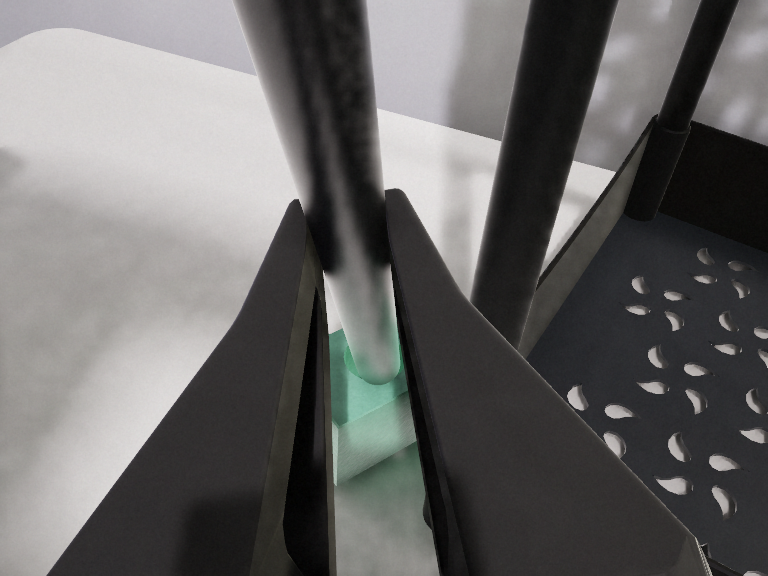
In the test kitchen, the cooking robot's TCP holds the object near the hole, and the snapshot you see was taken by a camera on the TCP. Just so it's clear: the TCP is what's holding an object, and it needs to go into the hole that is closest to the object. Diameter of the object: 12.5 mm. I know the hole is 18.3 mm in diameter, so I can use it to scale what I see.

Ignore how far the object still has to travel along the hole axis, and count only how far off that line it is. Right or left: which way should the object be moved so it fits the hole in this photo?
left
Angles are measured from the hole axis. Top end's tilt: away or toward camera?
toward
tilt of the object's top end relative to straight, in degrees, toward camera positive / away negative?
+27°
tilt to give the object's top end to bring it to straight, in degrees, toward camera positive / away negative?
-27°
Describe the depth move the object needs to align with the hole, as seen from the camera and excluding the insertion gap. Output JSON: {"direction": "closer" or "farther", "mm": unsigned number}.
{"direction": "farther", "mm": 5.6}
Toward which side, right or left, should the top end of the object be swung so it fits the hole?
right
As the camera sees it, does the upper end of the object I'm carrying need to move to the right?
Yes
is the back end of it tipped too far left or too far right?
left
